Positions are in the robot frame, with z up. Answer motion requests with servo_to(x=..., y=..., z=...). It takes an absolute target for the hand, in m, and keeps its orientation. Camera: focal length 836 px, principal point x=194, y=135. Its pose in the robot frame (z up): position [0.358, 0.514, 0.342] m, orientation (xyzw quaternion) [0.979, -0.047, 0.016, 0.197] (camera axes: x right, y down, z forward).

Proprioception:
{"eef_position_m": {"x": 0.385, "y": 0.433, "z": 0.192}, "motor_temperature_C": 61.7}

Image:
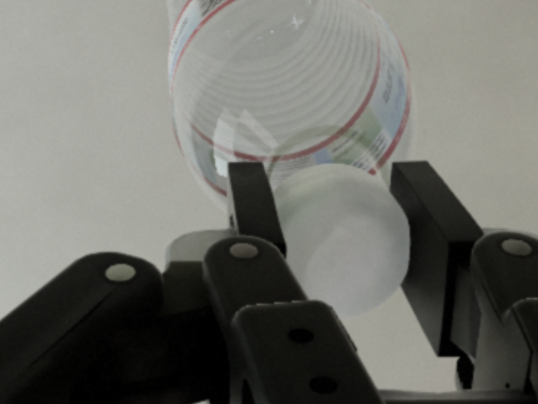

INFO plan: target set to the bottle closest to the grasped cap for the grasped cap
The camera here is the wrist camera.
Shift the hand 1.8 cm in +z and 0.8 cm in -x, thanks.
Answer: servo_to(x=0.377, y=0.433, z=0.210)
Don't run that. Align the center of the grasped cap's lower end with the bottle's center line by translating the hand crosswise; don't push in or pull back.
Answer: servo_to(x=0.387, y=0.436, z=0.192)
